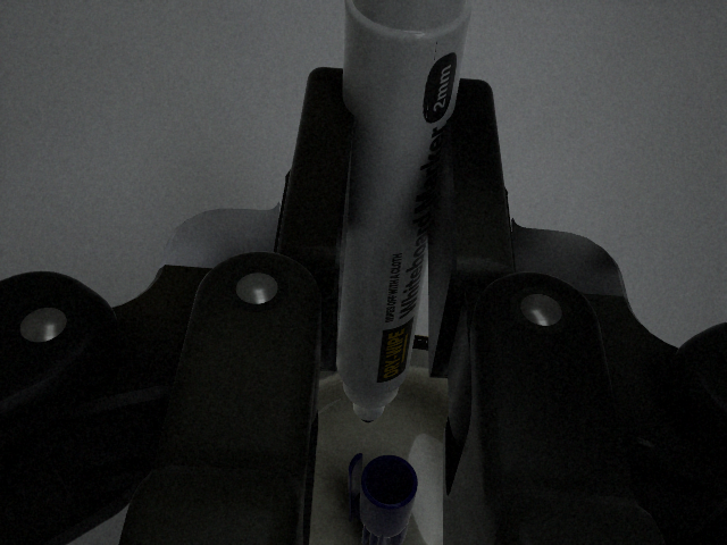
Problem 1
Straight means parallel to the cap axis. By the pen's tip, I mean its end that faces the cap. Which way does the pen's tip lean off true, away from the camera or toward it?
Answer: Away
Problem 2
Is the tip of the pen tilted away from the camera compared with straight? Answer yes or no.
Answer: yes
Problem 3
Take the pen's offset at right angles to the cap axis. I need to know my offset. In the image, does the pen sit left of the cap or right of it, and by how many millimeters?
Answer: Left of it, 7.4 mm
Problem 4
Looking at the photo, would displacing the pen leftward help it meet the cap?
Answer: No
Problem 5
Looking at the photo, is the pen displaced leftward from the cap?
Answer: Yes
